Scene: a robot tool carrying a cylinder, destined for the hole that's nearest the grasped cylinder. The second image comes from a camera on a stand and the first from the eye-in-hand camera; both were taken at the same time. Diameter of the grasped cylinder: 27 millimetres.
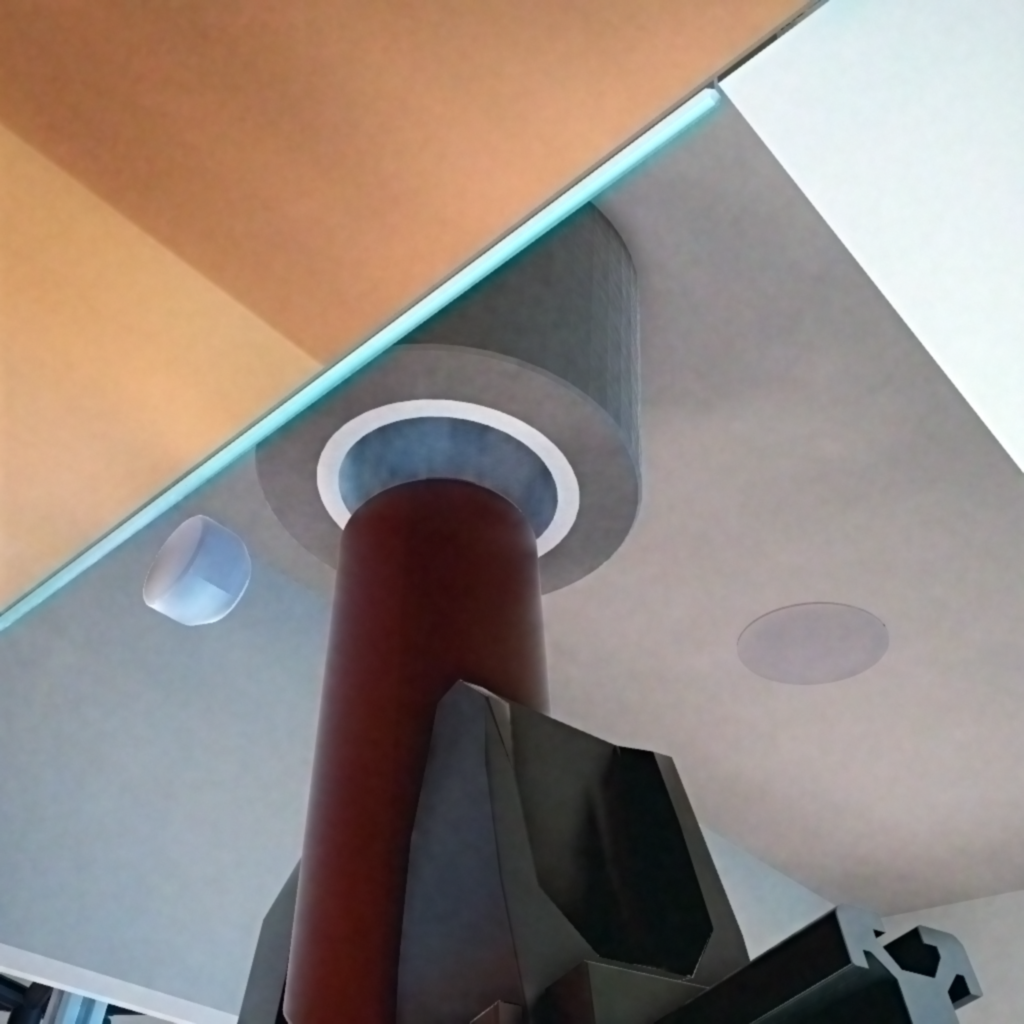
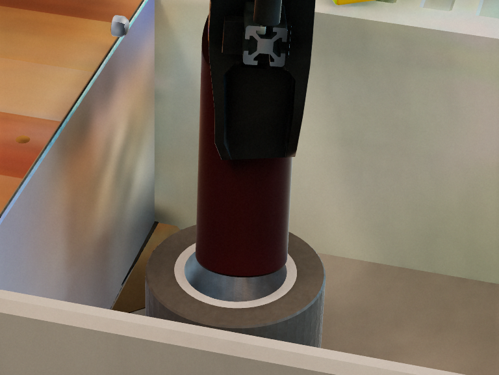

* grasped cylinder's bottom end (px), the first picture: [438, 550]
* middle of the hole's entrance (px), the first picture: [448, 495]
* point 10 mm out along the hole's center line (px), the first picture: [439, 551]
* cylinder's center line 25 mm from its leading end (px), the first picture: [436, 693]
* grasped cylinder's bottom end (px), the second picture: [241, 258]
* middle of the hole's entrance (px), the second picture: [235, 270]
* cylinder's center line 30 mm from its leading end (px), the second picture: [245, 163]
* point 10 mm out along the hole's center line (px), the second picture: [236, 243]
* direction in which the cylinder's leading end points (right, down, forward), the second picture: [-0.04, 0.92, 0.38]
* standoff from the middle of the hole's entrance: 6.9 mm
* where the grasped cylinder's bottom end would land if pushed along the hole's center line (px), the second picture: [240, 277]
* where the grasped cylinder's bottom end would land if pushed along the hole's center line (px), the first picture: [444, 512]
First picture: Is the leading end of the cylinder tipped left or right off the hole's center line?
left
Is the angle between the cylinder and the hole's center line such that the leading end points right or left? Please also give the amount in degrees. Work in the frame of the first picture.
left, 5°
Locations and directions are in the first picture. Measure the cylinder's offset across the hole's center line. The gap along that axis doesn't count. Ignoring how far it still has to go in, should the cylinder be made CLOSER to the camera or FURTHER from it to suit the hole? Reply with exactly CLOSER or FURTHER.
CLOSER
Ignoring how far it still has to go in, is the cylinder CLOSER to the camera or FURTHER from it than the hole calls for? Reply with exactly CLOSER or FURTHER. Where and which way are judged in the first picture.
FURTHER
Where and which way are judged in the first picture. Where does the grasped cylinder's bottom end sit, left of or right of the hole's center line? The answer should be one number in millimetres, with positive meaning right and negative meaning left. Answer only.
-0.1
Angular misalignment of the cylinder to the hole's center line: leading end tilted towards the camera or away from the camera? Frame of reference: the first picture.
away
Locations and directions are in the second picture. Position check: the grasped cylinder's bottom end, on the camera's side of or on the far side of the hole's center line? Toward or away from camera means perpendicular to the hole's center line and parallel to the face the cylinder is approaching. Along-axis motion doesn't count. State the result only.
camera's side
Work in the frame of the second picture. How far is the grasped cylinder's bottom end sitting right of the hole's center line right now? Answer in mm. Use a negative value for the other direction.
1.5
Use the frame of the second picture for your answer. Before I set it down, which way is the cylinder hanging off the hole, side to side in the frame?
Right
